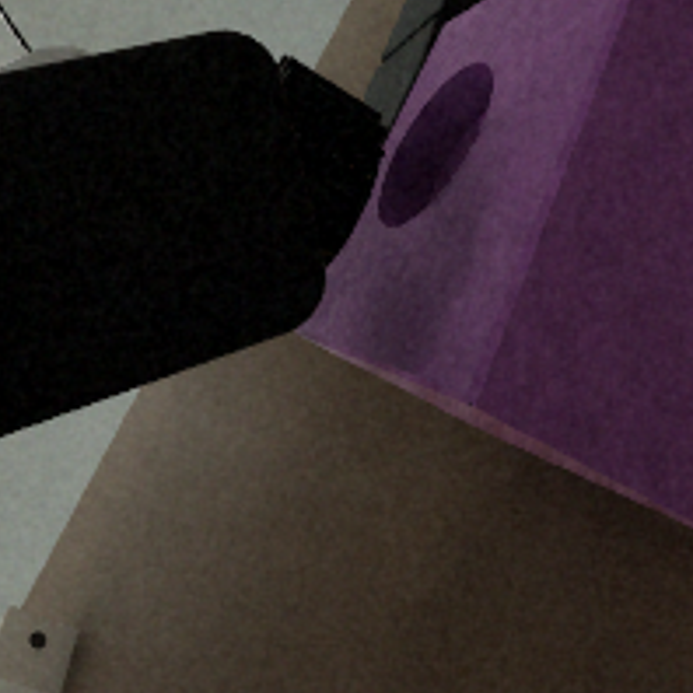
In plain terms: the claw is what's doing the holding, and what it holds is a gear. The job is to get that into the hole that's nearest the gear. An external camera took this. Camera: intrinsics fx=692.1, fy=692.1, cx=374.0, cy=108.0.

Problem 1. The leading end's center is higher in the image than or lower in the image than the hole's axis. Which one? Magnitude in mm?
Lower, 11 mm
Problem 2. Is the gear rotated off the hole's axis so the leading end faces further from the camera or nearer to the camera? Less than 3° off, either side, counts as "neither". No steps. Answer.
Further
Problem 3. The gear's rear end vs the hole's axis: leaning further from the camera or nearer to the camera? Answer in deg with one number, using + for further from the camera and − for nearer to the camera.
-4.9
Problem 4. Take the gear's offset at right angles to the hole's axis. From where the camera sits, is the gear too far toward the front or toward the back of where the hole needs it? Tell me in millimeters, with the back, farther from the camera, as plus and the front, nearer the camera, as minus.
-13 mm
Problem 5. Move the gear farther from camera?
Yes
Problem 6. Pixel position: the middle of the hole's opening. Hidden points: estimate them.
[432, 142]
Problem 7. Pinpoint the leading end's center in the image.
[328, 208]
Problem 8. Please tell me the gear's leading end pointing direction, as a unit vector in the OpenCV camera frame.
[0.80, 0.51, 0.32]
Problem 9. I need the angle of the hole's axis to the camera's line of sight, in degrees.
70.8°
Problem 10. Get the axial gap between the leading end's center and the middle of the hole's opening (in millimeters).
10 mm
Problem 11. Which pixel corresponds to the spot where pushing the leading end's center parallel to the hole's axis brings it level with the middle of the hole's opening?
[417, 259]
